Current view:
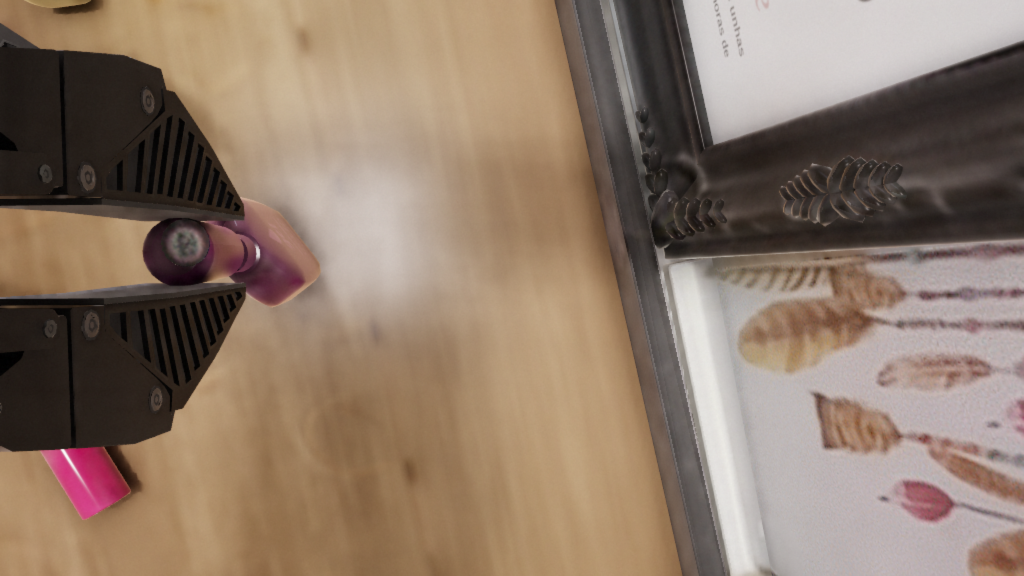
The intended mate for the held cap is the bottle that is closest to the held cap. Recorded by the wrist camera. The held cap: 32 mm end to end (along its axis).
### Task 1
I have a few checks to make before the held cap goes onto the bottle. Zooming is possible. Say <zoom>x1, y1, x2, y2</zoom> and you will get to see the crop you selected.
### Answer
<zoom>140, 180, 270, 310</zoom>
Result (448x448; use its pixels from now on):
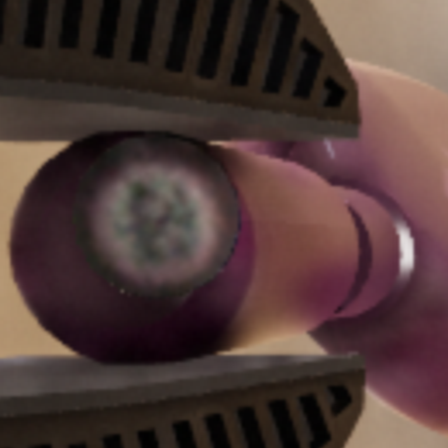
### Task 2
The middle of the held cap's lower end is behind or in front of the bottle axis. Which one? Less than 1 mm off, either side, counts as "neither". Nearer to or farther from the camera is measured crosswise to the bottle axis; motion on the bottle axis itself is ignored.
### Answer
behind
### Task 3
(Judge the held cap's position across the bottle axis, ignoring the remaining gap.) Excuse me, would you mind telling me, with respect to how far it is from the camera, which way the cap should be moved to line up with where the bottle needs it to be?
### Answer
Nearer the camera
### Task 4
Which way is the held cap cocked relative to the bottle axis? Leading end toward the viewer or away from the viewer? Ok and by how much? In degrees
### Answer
away, 1°
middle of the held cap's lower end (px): (268, 249)
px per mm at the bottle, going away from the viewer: 12.0
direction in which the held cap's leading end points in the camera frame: [-0.05, -0.04, 1.00]
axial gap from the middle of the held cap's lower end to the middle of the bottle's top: 2.9 mm
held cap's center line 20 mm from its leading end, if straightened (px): (179, 253)
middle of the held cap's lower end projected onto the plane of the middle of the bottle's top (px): (280, 249)
